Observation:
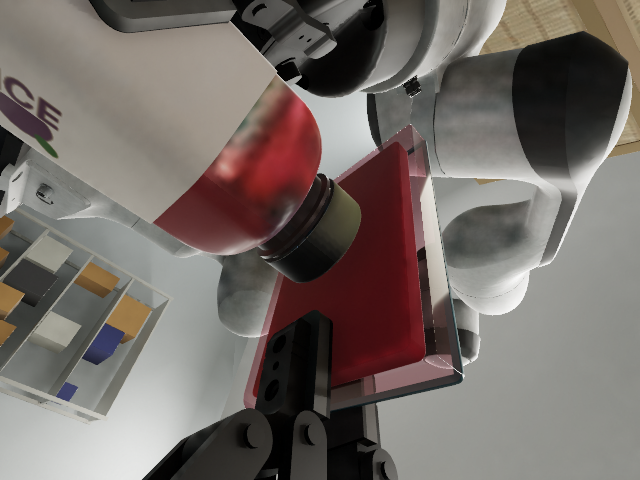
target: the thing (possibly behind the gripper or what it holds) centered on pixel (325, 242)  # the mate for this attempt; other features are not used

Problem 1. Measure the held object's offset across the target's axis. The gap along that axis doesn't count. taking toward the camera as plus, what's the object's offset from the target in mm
-1.7 mm
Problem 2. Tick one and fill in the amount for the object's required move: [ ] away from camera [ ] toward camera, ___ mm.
Toward camera, 1.7 mm
